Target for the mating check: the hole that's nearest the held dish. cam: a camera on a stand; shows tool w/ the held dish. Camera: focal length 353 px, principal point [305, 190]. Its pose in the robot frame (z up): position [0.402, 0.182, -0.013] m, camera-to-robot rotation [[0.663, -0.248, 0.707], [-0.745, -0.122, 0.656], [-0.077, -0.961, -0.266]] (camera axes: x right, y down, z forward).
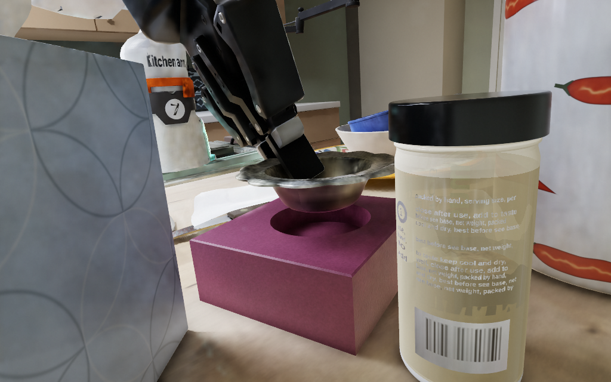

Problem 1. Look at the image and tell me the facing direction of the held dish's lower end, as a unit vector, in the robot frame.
[-0.01, -0.02, -1.00]
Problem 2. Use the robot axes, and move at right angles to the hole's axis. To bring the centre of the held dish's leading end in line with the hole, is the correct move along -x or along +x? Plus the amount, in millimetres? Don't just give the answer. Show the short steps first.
Move right ≈ -1.5 mm, along [0.65, -0.76, 0.00]
Move to the far side ≈ 5.2 mm, along [0.76, 0.65, 0.00]
x: -1.5 × 0.65 + 5.2 × 0.76 = 3.0 mm
So: +x, 3.0 mm
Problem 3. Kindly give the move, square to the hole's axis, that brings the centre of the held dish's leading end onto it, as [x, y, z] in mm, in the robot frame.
[3.0, 4.5, 0.0]
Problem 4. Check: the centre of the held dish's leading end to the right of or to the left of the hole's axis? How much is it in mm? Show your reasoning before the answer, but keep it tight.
Lower end at [321, 203], hole at [319, 217]
Gap along the axis ≈ 10.2 mm
Pushed straight in, it lands at [322, 219]
Its miss has a component of 2.4 px right
Scale that way ≈ 1.65 px/mm
Offset = 2.4 / 1.65 = 1.5 mm
So: Right, 1.5 mm
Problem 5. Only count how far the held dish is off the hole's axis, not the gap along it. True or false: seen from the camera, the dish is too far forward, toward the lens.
True
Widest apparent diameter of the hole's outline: 101 px
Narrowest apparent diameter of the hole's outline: 34 px
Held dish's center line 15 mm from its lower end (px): [319, 178]
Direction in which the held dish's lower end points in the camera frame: [0.08, 0.96, 0.25]
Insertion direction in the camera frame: [0.08, 0.96, 0.27]
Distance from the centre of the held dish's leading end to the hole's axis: 5.4 mm
